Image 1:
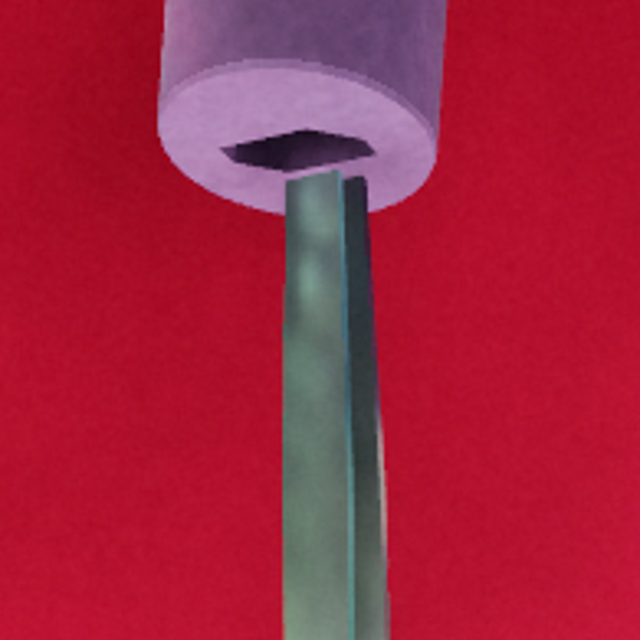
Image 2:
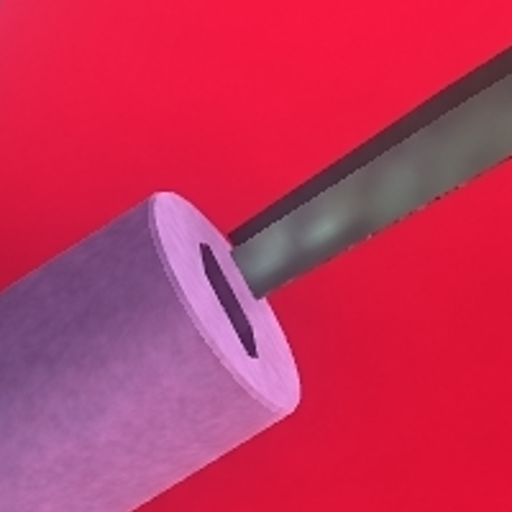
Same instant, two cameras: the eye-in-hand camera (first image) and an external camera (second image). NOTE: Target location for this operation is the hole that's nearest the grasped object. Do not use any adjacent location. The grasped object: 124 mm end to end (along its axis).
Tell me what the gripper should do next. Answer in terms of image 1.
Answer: Tilt the grasped object's back end 5.6° left and 5.8° towards the camera, pivoting on its leading end. Move the grasped object 2.4 mm left. Then push it straight in.
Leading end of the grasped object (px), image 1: (325, 176)
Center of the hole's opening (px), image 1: (297, 151)
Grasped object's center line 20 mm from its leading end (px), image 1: (331, 421)
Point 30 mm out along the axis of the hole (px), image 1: (273, 508)
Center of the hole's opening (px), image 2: (228, 300)
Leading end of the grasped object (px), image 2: (239, 269)
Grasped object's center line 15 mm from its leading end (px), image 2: (380, 182)
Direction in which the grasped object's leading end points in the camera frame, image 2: [-0.85, 0.51, 0.12]
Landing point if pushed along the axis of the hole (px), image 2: (221, 280)
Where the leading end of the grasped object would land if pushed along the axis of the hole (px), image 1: (326, 153)
